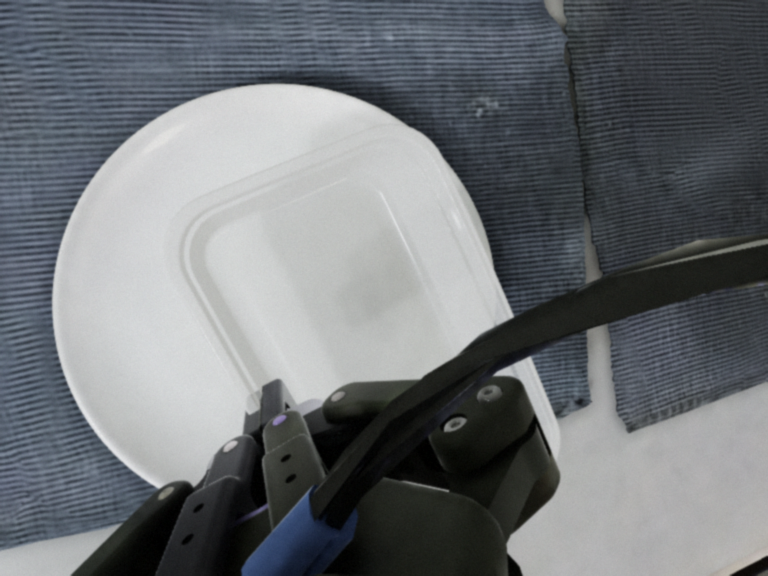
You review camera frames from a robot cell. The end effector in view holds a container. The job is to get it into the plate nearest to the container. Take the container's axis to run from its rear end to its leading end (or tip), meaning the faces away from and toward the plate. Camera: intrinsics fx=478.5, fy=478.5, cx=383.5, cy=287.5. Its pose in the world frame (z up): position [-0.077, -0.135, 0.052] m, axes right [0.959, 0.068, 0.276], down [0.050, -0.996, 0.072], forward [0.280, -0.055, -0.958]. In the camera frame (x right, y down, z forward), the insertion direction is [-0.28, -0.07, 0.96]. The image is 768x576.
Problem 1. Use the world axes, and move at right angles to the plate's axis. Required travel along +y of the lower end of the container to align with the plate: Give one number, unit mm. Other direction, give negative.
12
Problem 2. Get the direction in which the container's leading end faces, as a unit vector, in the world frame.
[-0.02, 0.02, -1.00]
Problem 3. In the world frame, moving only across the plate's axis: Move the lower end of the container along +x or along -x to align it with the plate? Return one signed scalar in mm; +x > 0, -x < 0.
-25
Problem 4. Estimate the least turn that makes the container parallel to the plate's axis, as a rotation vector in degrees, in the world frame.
[-1, -1, 0]
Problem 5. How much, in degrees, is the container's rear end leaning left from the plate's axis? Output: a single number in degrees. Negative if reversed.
-1
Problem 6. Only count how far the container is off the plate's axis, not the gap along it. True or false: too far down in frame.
True
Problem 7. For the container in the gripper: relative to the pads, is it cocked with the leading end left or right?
left
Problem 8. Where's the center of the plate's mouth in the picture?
x=299, y=306
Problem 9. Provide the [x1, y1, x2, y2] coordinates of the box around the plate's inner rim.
[61, 94, 485, 506]
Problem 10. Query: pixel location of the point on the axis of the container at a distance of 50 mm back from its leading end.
x=389, y=363
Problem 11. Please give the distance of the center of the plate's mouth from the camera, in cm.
22.0 cm
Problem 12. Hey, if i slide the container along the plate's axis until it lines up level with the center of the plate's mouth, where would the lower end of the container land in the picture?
x=351, y=333
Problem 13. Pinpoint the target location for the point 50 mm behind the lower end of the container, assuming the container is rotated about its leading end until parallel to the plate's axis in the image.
x=386, y=360
